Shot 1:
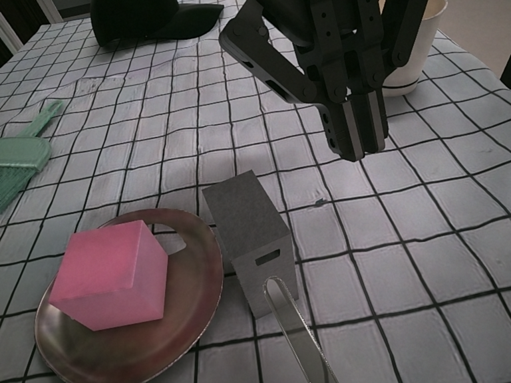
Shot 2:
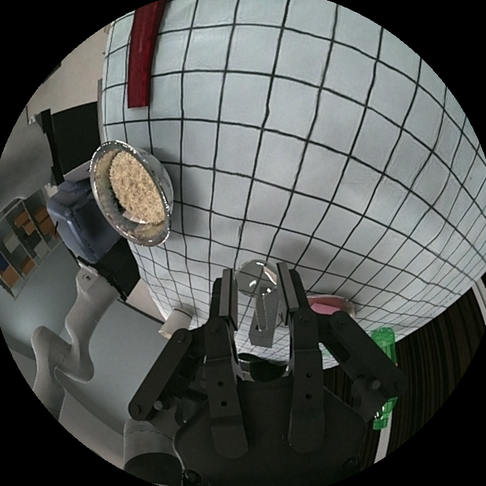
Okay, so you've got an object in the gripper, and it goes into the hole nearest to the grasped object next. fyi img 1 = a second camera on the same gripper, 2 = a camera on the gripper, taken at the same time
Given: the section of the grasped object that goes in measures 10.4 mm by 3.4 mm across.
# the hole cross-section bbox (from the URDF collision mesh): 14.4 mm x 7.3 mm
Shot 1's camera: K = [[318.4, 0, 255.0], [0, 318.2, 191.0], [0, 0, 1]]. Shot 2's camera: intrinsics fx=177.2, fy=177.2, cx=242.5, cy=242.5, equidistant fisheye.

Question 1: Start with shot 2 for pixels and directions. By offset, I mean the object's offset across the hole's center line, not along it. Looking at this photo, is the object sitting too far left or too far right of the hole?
It's sitting too far right.
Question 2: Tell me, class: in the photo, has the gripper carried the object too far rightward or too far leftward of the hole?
It has carried it too far rightward.
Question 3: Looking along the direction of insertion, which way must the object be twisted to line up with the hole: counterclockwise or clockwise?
clockwise
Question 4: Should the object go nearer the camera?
No
